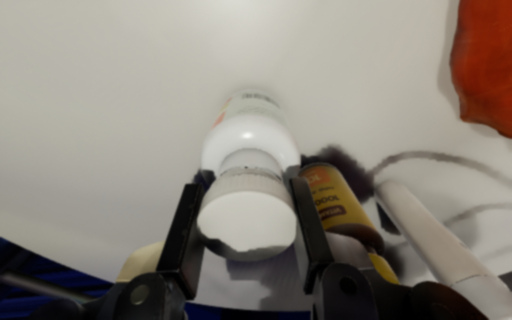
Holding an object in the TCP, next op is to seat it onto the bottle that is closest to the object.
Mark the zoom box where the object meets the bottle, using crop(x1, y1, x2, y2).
crop(180, 130, 320, 270)
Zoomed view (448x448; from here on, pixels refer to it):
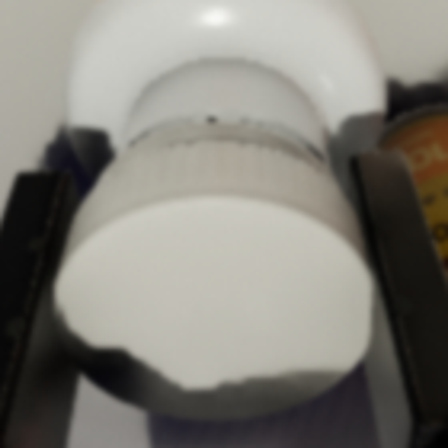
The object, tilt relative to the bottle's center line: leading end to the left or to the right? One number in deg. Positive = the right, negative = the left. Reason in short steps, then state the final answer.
Leading end at [217, 227]
10 mm back along its center line: [216, 281]
If it were straight, that would be at [215, 281]
The difference has a component of 1.7 px to the right
At about 7.79 px/mm, that's 1.7 / 7.79 = 0.2 mm
Its rear end leans asin(0.2 / 10) = 1° that way, so its leading end points to the left
Answer: -1
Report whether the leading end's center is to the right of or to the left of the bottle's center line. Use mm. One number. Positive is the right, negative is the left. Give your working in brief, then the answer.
Leading end at [217, 227], bottle at [221, 204]
Gap along the axis ≈ 1.3 mm
Pushed straight on, it lands at [217, 221]
Its miss has a component of 3.2 px to the left
Scale that way ≈ 7.04 px/mm
Offset = 3.2 / 7.04 = 0.5 mm
Answer: -0.5
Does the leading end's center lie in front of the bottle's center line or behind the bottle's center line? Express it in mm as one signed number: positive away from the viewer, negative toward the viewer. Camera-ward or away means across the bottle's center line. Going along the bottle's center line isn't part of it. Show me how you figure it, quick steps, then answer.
Leading end at [217, 227], bottle at [221, 204]
Gap along the axis ≈ 1.3 mm
Pushed straight on, it lands at [217, 221]
Its miss has a component of 17.2 px away from the viewer
Scale that way ≈ 5.42 px/mm
Offset = 17.2 / 5.42 = 3.2 mm
Answer: +3.2
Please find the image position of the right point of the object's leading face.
[344, 230]
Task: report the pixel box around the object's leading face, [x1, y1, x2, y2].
[88, 121, 344, 314]
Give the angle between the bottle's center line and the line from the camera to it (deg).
40 deg
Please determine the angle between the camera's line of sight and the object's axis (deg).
43 deg
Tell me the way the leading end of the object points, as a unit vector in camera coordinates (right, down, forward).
[-0.02, -0.52, 0.85]
